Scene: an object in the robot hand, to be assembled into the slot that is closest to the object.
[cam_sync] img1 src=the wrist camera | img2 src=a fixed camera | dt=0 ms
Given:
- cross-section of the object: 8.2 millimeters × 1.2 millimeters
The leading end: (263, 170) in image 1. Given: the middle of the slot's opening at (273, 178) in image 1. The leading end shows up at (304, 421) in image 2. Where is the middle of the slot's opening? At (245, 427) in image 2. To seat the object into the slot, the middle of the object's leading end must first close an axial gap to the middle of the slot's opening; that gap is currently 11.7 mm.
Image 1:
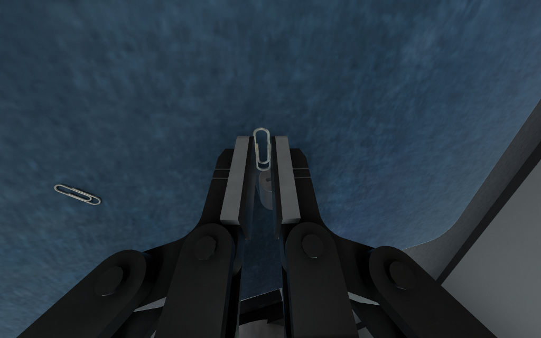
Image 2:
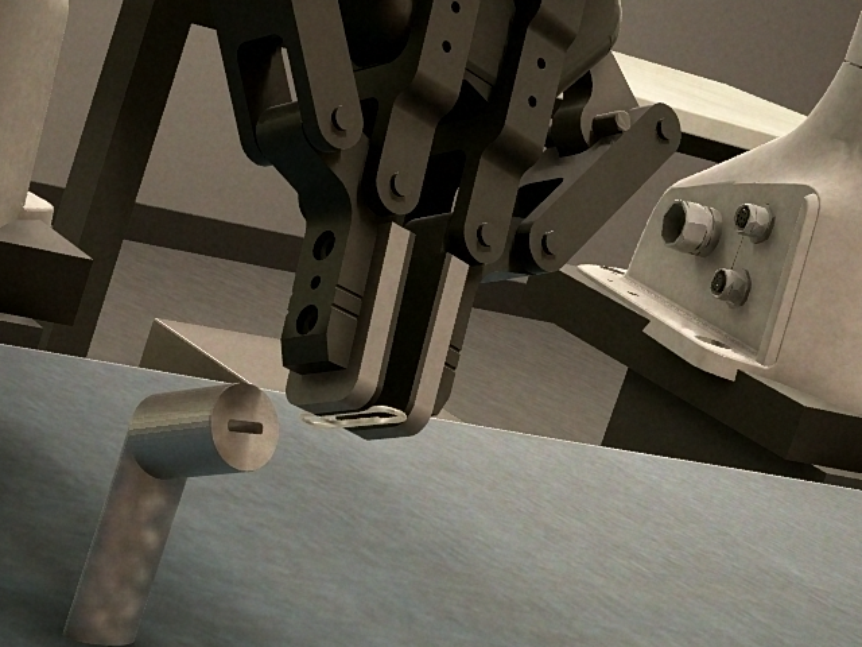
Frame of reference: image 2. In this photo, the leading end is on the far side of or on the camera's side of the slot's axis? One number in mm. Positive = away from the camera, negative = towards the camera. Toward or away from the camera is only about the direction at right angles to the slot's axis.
6.0
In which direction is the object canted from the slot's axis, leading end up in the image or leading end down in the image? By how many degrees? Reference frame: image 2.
0 deg
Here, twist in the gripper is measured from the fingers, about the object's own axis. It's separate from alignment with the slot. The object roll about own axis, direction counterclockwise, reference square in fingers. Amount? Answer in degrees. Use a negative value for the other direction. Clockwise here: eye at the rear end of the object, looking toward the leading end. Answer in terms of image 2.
1
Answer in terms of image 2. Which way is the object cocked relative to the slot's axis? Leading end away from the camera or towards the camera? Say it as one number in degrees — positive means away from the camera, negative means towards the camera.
1
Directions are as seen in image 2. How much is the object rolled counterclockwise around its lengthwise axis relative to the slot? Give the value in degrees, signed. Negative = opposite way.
-15
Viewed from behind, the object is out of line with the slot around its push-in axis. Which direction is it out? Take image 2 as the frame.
Clockwise
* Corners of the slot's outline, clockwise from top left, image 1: (265, 178), (280, 174), (281, 178), (266, 181)
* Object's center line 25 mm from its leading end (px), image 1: (262, 134)
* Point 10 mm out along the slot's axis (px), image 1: (273, 168)
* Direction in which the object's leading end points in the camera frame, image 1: [-0.01, 0.61, 0.79]
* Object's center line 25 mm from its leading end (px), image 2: (386, 413)
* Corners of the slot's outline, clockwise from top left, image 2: (227, 419), (263, 422), (263, 434), (227, 431)
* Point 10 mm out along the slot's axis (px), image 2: (277, 423)
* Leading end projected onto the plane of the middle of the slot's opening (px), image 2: (267, 425)
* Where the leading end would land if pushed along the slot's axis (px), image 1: (264, 181)
